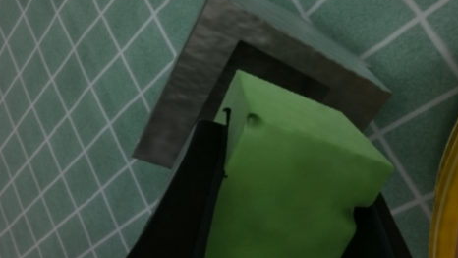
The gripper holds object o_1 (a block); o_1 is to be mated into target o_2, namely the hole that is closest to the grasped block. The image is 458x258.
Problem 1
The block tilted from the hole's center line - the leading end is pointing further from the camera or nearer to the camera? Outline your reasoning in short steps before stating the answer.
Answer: If it were straight, the block would be seen about 36° from end-on
It's seen about 29° from end-on
Its rear end leans 36 - 29 = 7° nearer to the camera, so its leading end points further from the camera
Answer: Further
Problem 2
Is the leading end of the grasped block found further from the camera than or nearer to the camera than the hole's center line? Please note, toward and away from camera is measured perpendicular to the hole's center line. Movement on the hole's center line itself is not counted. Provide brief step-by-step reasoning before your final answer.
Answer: Leading end at [267, 143], hole at [262, 108]
Gap along the axis ≈ 23.6 mm
Pushed straight in, it lands at [260, 105]
Its miss has a component of 4.1 px nearer to the camera
Scale that way ≈ 2.43 px/mm
Offset = 4.1 / 2.43 = 1.7 mm
Answer: Nearer
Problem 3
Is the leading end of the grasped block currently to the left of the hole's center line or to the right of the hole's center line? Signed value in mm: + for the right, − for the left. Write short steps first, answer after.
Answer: Leading end at [267, 143], hole at [262, 108]
Gap along the axis ≈ 23.6 mm
Pushed straight in, it lands at [260, 105]
Its miss has a component of 1.4 px to the left
Scale that way ≈ 2.8 px/mm
Offset = 1.4 / 2.8 = 0.5 mm
Answer: -0.5
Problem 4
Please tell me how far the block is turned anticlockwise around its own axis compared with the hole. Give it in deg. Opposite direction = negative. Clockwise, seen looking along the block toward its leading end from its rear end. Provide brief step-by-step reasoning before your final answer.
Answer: Across its leading end, its midline runs from [211, 124] to [316, 159]
Matched to the hole, that would run from [213, 121] to [315, 162]
So it's rolled about 4° anticlockwise
Answer: 4
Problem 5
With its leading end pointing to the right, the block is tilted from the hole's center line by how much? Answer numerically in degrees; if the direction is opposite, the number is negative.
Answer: -5
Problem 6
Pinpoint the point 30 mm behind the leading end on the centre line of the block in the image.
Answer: [293, 209]
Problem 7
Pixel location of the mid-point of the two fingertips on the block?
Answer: [279, 163]
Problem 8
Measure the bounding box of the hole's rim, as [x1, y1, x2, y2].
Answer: [190, 39, 332, 163]
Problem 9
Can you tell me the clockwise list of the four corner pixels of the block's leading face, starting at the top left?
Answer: [236, 67], [342, 111], [292, 203], [188, 176]
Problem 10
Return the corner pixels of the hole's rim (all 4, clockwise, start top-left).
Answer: [239, 39], [332, 88], [279, 163], [190, 129]
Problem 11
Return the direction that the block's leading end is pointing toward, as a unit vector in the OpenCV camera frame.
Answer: [-0.24, -0.37, 0.90]
